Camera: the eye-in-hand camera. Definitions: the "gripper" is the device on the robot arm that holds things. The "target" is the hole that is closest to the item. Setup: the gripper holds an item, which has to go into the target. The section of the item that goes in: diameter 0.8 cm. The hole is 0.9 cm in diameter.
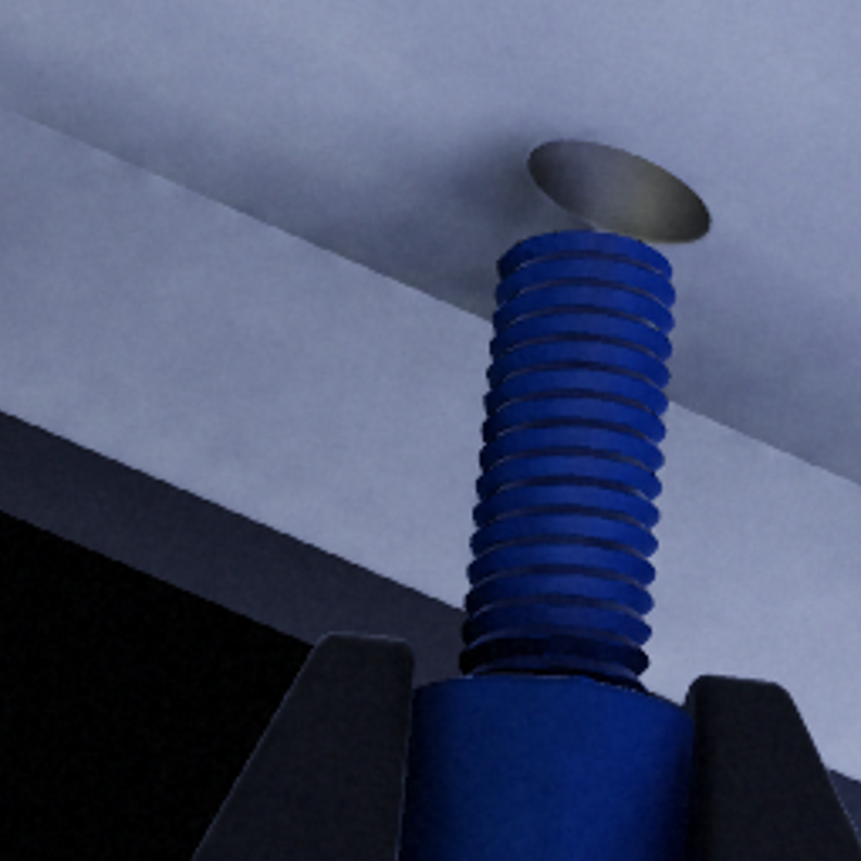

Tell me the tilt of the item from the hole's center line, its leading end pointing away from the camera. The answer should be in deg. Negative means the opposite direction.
2.7
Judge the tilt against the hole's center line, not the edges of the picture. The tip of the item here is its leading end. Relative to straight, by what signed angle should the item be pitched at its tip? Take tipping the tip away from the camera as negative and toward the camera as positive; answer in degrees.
+2.7°
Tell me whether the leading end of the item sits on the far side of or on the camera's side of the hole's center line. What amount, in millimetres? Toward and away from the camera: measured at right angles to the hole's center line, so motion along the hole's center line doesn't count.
Camera's side, 5 mm
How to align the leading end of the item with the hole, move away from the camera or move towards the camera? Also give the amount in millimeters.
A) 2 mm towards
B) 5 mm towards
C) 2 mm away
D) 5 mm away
D
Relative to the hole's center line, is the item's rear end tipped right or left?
Right
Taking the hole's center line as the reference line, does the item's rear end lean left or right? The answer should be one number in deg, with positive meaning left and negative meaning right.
-15.5
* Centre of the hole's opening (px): (617, 195)
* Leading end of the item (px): (587, 269)
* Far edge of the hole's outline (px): (603, 231)
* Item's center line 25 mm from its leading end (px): (540, 823)
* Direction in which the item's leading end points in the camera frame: [0.09, -0.91, 0.39]
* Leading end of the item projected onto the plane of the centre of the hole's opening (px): (633, 156)
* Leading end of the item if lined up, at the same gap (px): (573, 304)
